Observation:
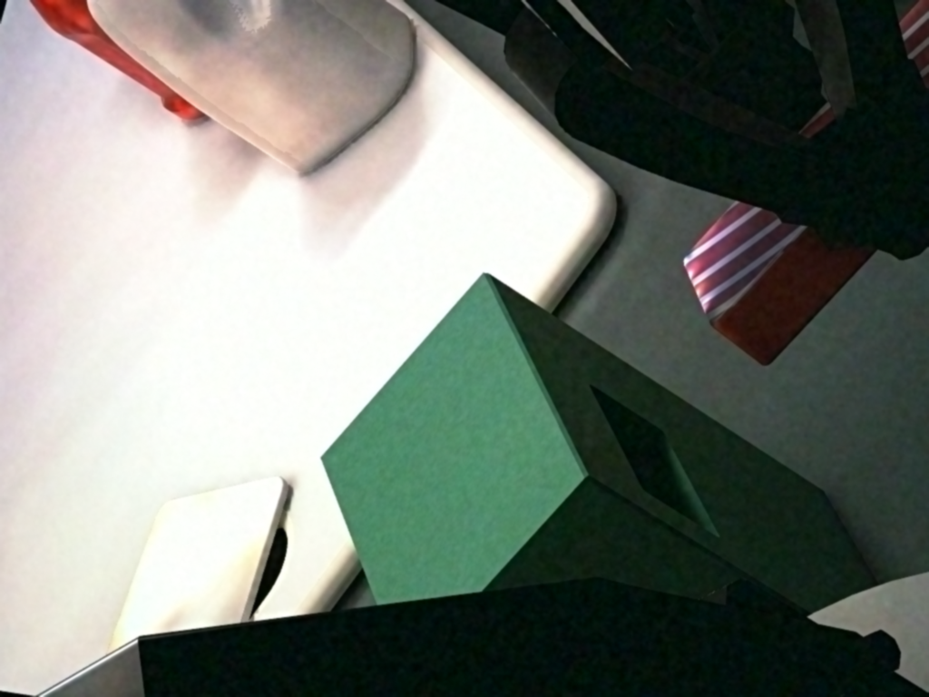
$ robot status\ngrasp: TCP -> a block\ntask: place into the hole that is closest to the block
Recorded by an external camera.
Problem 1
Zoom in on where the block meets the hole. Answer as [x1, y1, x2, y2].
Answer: [460, 190, 910, 640]
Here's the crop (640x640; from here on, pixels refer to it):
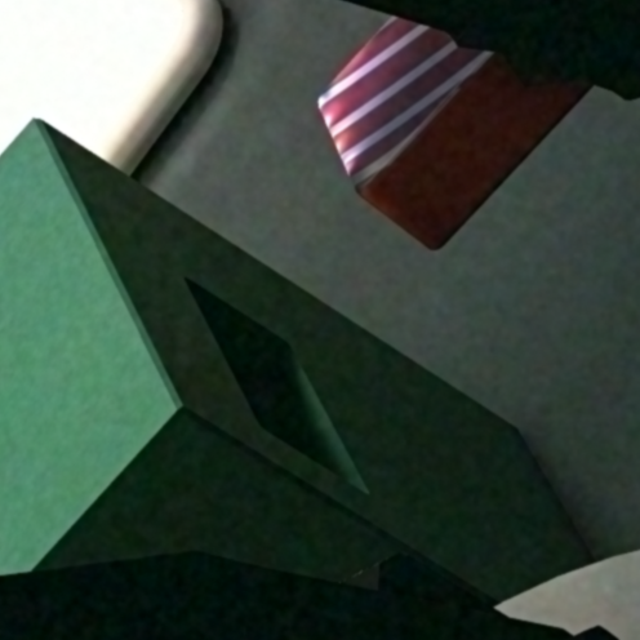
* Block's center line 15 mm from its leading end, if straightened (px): (467, 73)
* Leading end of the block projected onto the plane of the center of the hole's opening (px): (239, 324)
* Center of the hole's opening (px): (275, 383)
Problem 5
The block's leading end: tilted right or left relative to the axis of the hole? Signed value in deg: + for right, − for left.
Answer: -1
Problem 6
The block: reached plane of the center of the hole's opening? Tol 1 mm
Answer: No
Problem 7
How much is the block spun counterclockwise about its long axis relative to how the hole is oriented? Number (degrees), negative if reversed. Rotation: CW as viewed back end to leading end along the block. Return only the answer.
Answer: -9
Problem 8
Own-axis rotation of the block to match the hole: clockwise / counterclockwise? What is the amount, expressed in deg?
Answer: Counterclockwise, 9°
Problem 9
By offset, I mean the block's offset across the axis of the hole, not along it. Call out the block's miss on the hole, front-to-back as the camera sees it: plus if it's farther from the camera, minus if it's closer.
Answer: +8 mm
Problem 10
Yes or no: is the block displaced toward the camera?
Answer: No
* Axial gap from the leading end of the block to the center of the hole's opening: 22 mm
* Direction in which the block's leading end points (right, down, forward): [-0.65, 0.72, 0.25]
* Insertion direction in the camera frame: [-0.64, 0.72, 0.27]
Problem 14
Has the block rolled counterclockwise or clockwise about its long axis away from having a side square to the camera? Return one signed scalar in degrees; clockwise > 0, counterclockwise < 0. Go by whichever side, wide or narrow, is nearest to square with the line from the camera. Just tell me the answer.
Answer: -25
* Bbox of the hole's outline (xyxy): [181, 274, 371, 496]
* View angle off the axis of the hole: 75°
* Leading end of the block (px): (373, 177)
